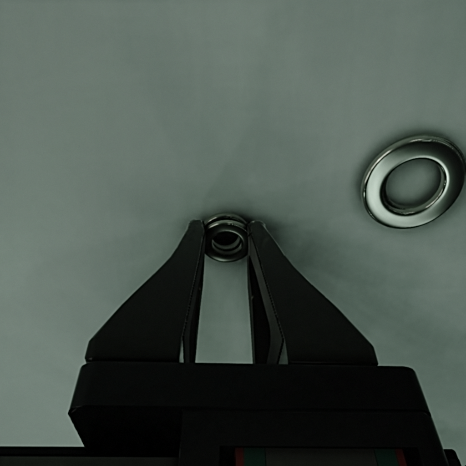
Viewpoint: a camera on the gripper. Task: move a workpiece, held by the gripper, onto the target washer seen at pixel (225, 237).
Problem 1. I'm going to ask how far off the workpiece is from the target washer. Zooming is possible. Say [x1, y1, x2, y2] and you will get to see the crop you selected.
[170, 180, 270, 280]
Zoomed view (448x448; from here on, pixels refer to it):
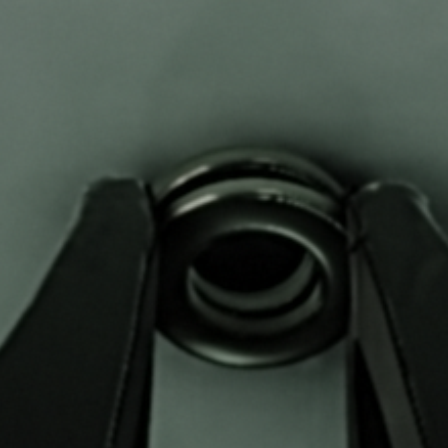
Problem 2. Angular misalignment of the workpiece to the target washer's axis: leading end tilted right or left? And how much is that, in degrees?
0°
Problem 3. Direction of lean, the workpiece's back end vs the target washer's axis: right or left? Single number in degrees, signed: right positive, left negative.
0
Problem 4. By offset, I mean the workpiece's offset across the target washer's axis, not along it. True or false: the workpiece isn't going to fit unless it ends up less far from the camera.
False
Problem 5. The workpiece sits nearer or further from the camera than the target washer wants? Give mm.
Nearer, 2 mm.
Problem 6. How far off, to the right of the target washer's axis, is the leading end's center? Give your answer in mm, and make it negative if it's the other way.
0
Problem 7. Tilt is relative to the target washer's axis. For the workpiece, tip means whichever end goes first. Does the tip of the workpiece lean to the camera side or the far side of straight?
It leans to the camera side, by 7°.
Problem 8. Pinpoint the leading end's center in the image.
x=254, y=270
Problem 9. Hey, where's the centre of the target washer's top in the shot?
x=249, y=259
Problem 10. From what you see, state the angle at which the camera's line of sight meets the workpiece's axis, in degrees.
41
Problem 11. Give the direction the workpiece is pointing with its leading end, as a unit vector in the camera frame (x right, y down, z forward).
[-0.01, -0.64, 0.77]
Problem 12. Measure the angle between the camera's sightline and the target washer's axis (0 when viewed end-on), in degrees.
34
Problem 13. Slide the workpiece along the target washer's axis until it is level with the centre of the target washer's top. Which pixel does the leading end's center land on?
x=254, y=240
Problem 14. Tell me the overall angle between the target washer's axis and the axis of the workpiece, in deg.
7
